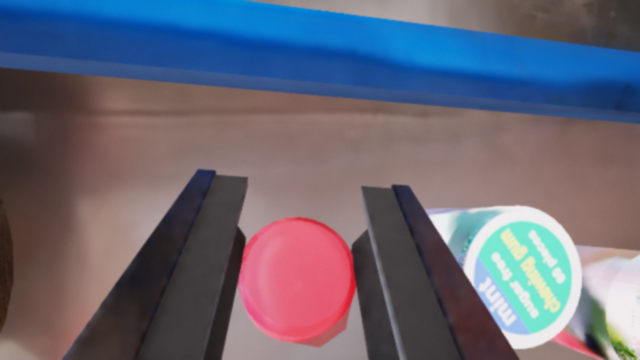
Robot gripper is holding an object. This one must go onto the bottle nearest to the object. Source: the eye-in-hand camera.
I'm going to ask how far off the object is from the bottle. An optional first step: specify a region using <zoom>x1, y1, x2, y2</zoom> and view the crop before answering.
<zoom>160, 120, 400, 360</zoom>
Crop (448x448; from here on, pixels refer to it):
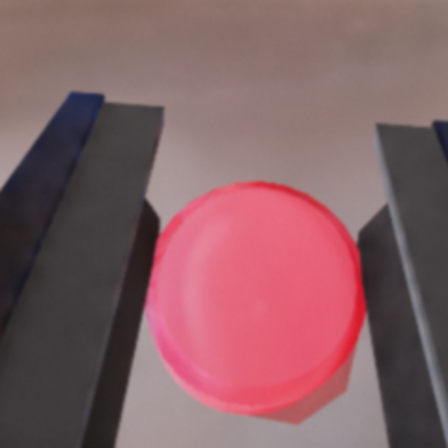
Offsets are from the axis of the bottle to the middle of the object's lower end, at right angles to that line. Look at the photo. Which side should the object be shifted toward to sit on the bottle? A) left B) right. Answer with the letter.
B
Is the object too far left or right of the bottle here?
left
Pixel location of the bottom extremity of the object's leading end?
[251, 415]
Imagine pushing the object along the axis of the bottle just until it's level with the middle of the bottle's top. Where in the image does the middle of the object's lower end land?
[244, 304]
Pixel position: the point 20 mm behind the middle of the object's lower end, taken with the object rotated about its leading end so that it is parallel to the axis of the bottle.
[277, 336]
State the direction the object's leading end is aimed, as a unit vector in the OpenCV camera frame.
[-0.10, 0.40, 0.91]
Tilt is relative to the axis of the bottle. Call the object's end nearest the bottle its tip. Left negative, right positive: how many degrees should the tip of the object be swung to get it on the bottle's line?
-6°
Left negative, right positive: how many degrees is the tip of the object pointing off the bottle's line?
6°
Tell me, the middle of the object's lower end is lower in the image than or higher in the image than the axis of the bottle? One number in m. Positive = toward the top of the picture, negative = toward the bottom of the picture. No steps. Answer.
0.007
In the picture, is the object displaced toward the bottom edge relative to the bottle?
No
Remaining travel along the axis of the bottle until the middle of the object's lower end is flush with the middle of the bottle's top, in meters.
0.006 m
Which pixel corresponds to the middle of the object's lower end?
[250, 310]
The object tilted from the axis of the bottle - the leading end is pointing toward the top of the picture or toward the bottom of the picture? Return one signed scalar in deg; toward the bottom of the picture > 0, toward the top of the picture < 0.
19
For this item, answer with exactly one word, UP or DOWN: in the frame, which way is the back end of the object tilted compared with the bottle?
UP
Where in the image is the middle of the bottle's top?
[286, 348]
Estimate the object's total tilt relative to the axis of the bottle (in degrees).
20°
